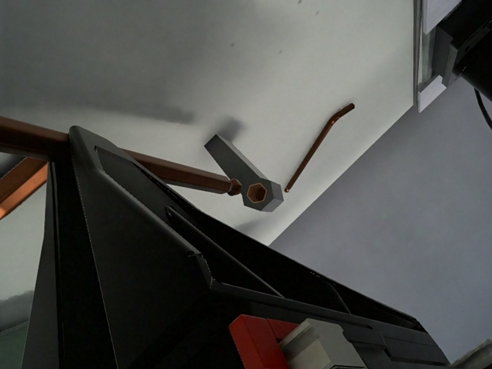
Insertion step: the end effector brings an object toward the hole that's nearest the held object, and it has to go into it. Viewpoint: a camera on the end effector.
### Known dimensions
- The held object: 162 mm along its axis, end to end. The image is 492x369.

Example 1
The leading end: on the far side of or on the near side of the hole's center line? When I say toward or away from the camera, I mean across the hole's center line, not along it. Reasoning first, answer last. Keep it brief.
Leading end at [237, 188], hole at [256, 193]
Gap along the axis ≈ 25.1 mm
Pushed straight in, it lands at [251, 191]
Its miss has a component of 5.9 px to the far side
Scale that way ≈ 1.74 px/mm
Offset = 5.9 / 1.74 = 3.4 mm
Final answer: Far side

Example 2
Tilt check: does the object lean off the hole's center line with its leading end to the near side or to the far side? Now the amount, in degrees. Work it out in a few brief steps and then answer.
If it were straight, the object would be seen about 18° from end-on
It's seen about 31° from end-on
Its back end leans 31 - 18 = 13° to the far side, so its leading end points to the near side
Final answer: Near side, 13°

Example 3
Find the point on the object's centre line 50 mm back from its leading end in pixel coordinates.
[172, 172]

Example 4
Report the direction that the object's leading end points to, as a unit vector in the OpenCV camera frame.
[0.48, 0.13, 0.87]

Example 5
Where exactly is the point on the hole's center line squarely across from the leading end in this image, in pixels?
[243, 189]

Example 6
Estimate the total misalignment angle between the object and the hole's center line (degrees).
13°
